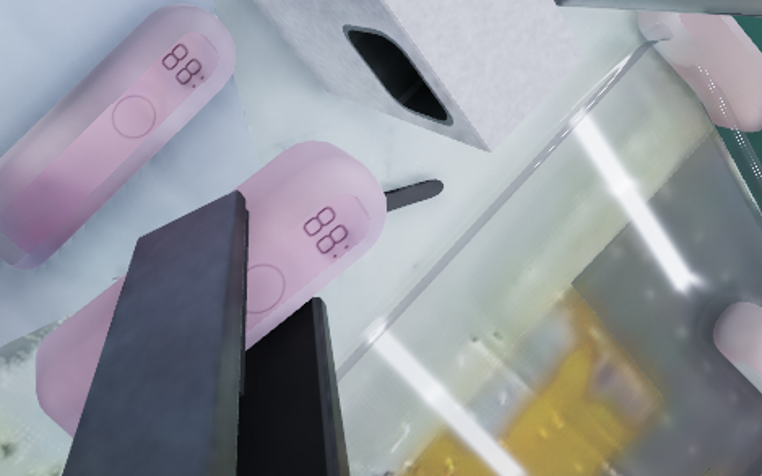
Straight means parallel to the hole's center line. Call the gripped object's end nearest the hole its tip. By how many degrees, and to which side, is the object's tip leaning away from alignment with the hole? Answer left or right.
7 degrees, right

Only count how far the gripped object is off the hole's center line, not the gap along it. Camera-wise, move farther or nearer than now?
Nearer

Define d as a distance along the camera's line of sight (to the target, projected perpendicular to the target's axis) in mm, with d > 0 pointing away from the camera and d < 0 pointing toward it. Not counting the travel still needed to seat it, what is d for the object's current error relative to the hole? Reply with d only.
2.2

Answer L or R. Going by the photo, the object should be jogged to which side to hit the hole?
L
